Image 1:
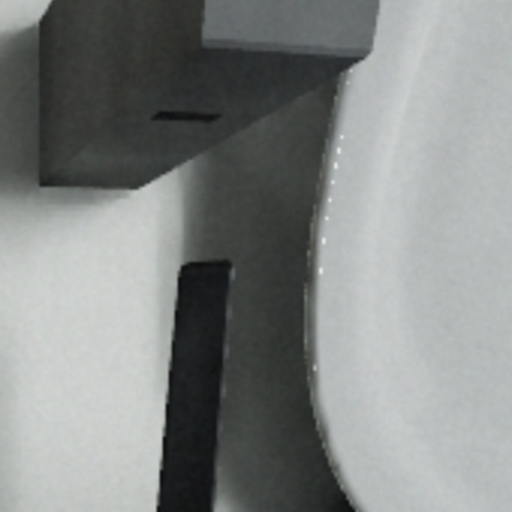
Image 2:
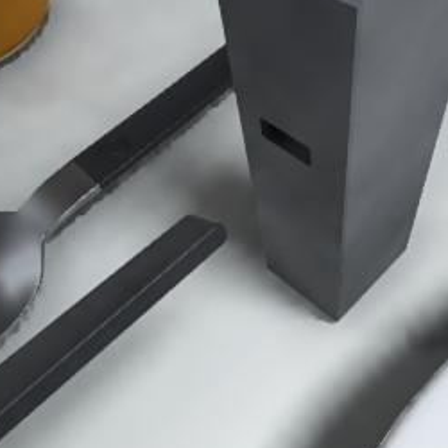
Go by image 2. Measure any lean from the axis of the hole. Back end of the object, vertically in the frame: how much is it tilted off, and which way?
3°, up
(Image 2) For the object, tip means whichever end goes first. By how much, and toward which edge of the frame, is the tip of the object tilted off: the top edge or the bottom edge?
3° toward the bottom edge
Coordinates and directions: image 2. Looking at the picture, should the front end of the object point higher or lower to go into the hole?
higher
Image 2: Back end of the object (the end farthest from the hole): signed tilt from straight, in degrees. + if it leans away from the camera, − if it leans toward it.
-2°
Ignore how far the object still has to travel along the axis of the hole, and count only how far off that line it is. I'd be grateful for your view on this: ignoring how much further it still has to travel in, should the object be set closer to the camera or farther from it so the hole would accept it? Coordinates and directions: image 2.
farther
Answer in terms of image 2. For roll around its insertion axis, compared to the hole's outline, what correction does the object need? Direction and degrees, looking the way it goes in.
Clockwise 30°
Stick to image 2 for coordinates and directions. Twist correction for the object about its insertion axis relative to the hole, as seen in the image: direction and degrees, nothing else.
clockwise 30°
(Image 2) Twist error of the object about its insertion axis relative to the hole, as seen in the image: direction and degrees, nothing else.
counterclockwise 30°
